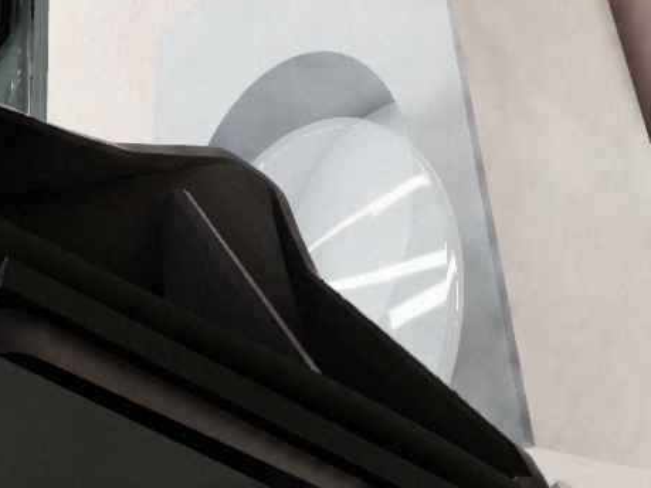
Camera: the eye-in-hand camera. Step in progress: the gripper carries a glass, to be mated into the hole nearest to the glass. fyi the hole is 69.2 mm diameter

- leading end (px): (295, 318)
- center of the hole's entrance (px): (276, 219)
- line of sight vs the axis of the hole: 53°
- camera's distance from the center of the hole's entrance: 17.9 cm
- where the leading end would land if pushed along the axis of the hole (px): (349, 332)

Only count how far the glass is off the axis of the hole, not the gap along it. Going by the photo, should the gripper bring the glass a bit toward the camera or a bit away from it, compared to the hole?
A bit away from the camera, 26 mm.

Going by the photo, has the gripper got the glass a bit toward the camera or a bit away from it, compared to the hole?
A bit toward the camera, 26 mm.

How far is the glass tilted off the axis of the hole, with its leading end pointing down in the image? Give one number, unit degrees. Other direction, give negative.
4

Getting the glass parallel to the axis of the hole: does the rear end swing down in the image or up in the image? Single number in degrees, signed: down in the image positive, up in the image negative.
4

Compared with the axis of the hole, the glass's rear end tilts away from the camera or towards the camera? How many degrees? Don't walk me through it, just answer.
2° away

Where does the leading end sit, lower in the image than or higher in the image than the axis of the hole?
lower

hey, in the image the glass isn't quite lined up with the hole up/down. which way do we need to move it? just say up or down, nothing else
up
